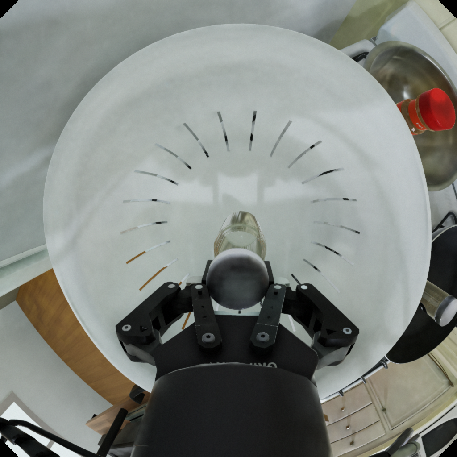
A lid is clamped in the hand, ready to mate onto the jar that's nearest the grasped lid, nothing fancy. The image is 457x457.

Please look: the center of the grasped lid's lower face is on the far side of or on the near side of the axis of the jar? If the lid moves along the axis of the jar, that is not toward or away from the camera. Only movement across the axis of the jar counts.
Far side
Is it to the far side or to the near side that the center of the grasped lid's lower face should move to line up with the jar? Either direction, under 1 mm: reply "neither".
Near side
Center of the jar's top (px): (239, 254)
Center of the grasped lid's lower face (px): (237, 276)
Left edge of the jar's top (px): (213, 252)
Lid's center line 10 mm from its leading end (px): (237, 281)
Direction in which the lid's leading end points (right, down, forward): [0.06, -0.18, 0.98]
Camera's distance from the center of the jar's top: 15.9 cm
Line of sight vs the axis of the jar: 19°
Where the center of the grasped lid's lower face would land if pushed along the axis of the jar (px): (237, 274)
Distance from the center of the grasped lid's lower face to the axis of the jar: 16 mm
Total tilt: 2°
